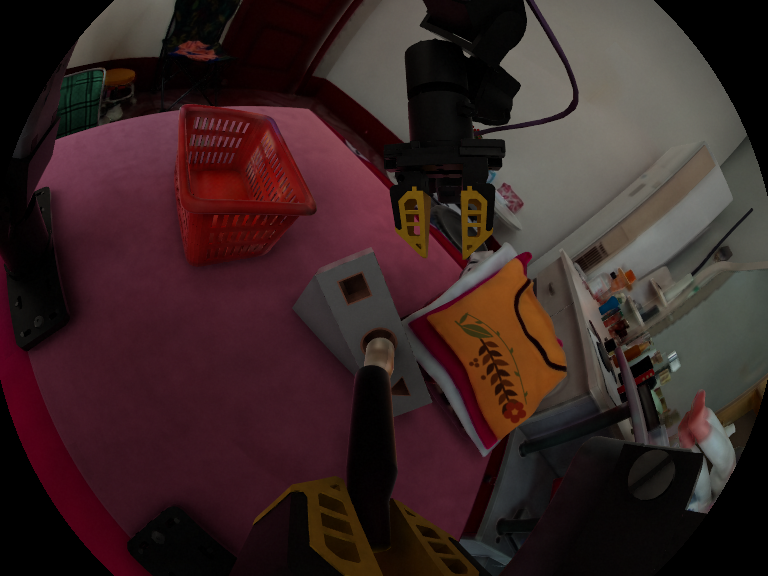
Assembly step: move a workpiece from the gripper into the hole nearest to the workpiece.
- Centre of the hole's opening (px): [379, 344]
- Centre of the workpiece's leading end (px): [380, 348]
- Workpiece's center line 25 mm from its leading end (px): [380, 364]
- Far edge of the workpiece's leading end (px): [382, 360]
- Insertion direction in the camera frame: [-0.11, -0.26, 0.96]
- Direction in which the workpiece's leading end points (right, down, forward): [-0.02, -0.26, 0.96]
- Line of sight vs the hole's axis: 28°
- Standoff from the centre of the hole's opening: 8.3 mm
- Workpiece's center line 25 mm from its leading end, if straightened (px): [383, 364]
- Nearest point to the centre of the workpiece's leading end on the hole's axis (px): [379, 348]
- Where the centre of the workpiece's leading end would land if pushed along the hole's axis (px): [379, 344]

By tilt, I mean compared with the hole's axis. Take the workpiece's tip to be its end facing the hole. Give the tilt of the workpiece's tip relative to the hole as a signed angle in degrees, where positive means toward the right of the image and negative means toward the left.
+5°

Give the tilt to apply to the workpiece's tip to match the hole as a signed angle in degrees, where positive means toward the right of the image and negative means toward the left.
-5°

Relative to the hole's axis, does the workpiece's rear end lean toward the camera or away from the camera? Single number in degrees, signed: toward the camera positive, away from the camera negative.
1

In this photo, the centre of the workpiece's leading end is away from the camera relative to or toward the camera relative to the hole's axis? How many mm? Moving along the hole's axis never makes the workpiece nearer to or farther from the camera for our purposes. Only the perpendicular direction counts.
0.3 mm away
